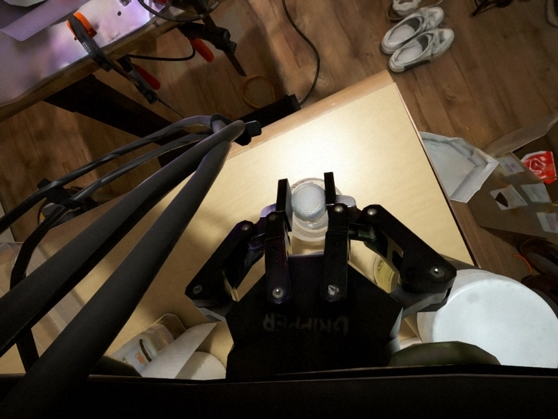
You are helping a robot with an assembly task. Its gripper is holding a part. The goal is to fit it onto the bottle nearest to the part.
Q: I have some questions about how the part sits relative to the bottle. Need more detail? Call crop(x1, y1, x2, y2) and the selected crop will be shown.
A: crop(250, 160, 350, 260)
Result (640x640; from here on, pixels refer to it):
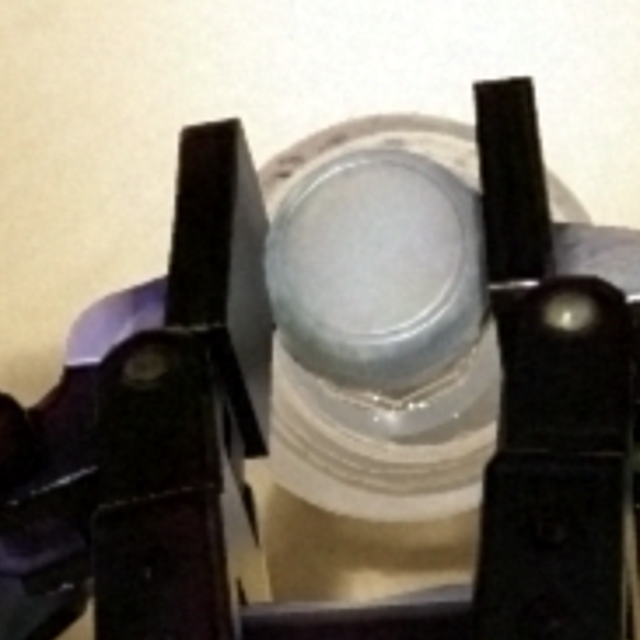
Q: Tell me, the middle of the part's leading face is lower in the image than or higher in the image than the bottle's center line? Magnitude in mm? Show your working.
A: Leading end at (383, 275), bottle at (388, 319)
Gap along the axis ≈ 7.5 mm
Pushed straight on, it lands at (385, 276)
Its miss has a component of 42.8 px up in the image
Scale that way ≈ 7.81 px/mm
Offset = 42.8 / 7.81 = 5.5 mm
Answer: 5.5 mm higher
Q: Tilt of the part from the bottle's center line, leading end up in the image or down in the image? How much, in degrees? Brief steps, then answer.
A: Leading end at (383, 275)
10 mm back along its center line: (372, 252)
If it were straight, that would be at (380, 275)
The difference has a component of 22.3 px up in the image
At about 8.47 px/mm, that's 22.3 / 8.47 = 2.6 mm
Its tail end leans asin(2.6 / 10) = 15° that way, so its leading end points down in the image
Answer: 15 deg down
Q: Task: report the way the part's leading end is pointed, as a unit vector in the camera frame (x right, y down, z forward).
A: [0.23, 0.25, 0.94]
